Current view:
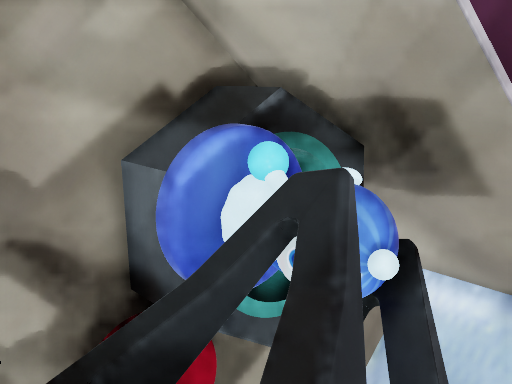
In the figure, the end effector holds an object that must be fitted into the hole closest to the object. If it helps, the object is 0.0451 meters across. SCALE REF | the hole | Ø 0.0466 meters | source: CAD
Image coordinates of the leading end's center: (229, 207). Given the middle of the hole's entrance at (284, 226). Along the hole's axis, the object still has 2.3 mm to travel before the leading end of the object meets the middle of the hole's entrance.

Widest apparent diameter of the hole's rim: 157 px
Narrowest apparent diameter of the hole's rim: 115 px
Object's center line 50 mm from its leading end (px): (372, 252)
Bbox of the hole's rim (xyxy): [220, 148, 339, 302]
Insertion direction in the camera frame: [-0.62, -0.15, 0.77]
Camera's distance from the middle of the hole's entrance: 17.4 cm
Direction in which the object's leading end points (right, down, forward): [-0.61, -0.16, 0.77]
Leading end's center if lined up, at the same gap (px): (289, 227)
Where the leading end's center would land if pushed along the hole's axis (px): (224, 205)

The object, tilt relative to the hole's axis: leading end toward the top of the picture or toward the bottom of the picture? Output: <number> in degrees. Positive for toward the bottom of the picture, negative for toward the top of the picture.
-1

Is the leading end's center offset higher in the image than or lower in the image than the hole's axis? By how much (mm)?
Higher, 0.6 mm

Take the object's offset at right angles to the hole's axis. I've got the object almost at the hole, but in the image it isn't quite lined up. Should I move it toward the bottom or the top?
bottom

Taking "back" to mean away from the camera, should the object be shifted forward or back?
back

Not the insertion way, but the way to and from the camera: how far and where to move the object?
23.4 mm farther from the camera
